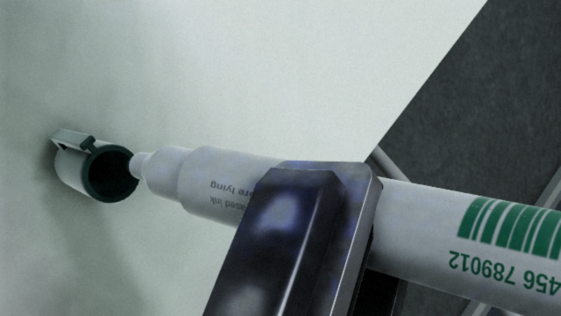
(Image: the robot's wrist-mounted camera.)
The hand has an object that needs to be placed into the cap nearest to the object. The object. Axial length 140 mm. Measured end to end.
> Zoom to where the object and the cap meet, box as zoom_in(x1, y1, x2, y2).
zoom_in(40, 90, 210, 260)
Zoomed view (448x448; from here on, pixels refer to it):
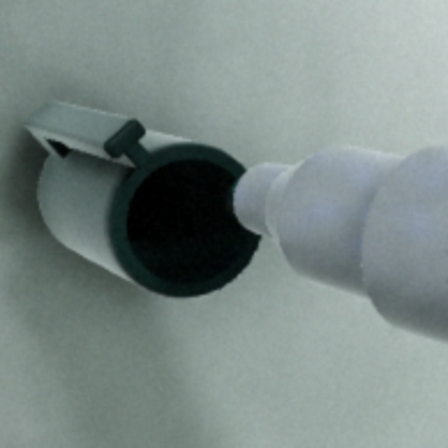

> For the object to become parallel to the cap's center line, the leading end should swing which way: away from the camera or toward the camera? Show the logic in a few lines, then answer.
If it were straight, the object would be seen about 20° from end-on
It's seen about 37° from end-on
Its back end leans 37 - 20 = 17° away from the camera, so its leading end points toward the camera
=> Away

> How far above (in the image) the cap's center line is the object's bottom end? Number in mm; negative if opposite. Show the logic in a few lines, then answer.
Leading end at (237, 191), cap at (190, 221)
Gap along the axis ≈ 13.2 mm
Pushed straight in, it lands at (197, 180)
Its miss has a component of 41.5 px up in the image
Scale that way ≈ 9.12 px/mm
Offset = 41.5 / 9.12 = 4.6 mm
=> 4.6
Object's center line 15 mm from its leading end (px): (330, 214)
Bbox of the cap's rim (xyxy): [126, 159, 250, 283]
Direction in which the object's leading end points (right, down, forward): [-0.76, -0.14, 0.63]
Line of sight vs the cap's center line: 19°
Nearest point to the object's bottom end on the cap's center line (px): (230, 235)
